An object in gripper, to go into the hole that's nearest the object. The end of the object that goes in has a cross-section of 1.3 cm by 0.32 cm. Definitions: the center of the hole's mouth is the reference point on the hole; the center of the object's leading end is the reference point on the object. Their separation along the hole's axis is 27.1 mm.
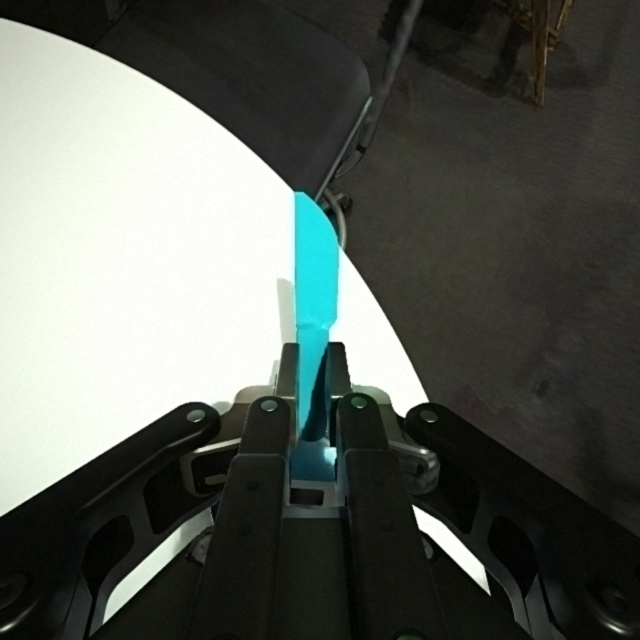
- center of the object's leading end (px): (311, 440)
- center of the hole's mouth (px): (303, 496)
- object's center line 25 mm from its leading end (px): (312, 392)
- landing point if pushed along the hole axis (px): (311, 488)
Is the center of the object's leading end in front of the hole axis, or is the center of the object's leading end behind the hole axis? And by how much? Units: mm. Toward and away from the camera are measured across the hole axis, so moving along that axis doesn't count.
5 mm behind
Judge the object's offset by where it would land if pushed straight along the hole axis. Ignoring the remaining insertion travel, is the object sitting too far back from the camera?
Yes.
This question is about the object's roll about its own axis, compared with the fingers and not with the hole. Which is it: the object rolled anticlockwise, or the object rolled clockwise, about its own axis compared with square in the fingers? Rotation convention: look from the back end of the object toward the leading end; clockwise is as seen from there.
anticlockwise
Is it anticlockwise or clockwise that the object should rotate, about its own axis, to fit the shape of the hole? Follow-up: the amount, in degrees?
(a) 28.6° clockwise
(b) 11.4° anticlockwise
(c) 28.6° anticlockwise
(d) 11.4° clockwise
d
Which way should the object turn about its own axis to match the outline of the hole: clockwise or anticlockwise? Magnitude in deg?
11.4° clockwise
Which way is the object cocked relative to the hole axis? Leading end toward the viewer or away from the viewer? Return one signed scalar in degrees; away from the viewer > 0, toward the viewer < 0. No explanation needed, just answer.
2.2
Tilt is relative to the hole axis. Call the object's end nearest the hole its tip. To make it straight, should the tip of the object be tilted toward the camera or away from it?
The tip should be tilted 2.2° toward the camera.
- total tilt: 2.2°
